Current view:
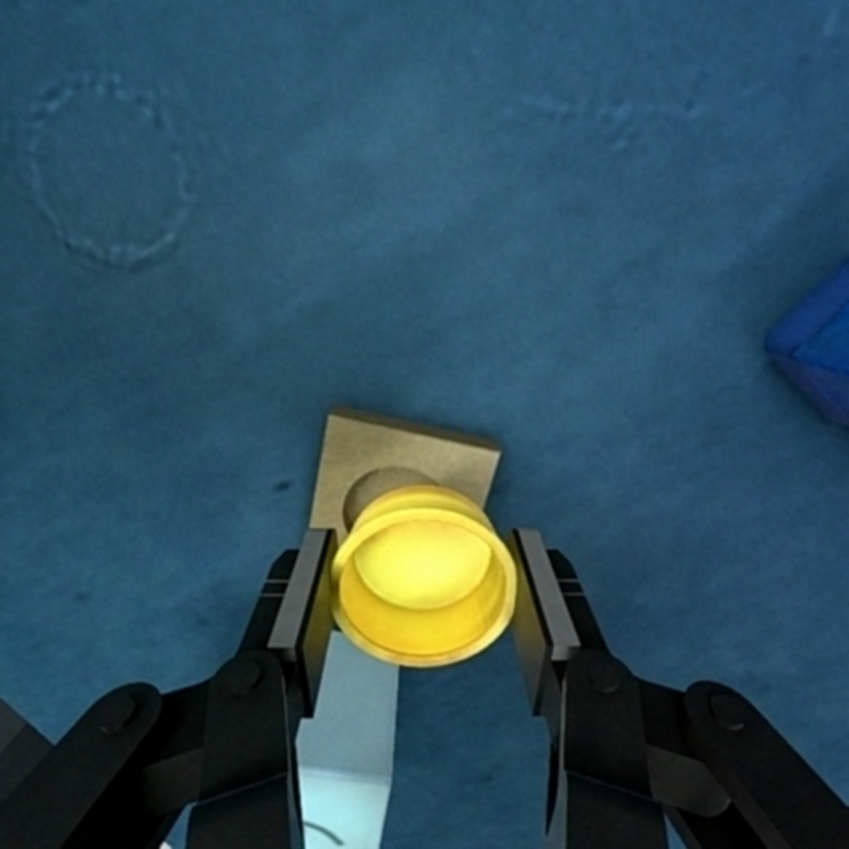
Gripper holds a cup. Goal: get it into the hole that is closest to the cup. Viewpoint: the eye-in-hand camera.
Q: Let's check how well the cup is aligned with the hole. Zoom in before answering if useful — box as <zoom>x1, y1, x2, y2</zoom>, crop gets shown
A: <zoom>210, 250, 630, 670</zoom>
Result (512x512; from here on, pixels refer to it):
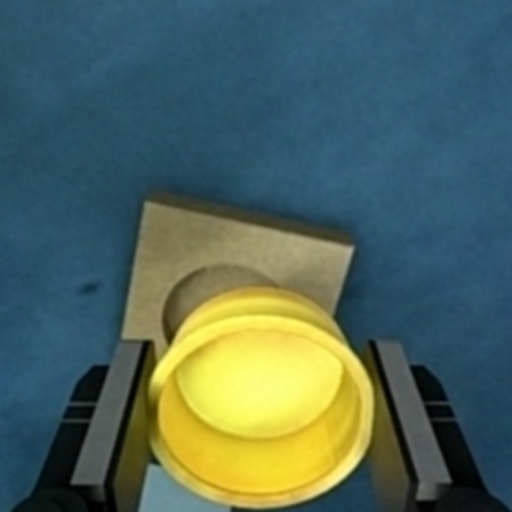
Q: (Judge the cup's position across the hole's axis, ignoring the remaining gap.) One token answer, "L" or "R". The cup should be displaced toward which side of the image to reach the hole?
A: L
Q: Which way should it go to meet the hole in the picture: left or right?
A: Left
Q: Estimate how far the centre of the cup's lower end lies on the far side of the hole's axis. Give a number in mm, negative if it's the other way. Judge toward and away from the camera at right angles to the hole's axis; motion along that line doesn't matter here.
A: -27
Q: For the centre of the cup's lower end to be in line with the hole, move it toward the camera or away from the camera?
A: away
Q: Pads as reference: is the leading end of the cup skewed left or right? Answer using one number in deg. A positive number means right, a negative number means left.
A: 0
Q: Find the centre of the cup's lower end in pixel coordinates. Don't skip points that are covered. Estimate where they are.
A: (259, 365)
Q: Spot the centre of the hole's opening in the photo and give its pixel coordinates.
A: (227, 323)
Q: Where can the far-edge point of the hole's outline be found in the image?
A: (224, 378)
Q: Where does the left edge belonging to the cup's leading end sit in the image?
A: (169, 360)
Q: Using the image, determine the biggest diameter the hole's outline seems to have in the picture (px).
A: 131 px
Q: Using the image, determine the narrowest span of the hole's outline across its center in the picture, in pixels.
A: 115 px
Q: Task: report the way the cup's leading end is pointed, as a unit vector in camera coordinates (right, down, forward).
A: [-0.01, -0.33, 0.94]
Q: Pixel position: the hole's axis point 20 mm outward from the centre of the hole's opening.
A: (223, 355)
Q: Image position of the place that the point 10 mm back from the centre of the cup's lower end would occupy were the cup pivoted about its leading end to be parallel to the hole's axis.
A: (259, 392)
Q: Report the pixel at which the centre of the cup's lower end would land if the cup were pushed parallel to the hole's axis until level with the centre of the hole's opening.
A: (259, 256)
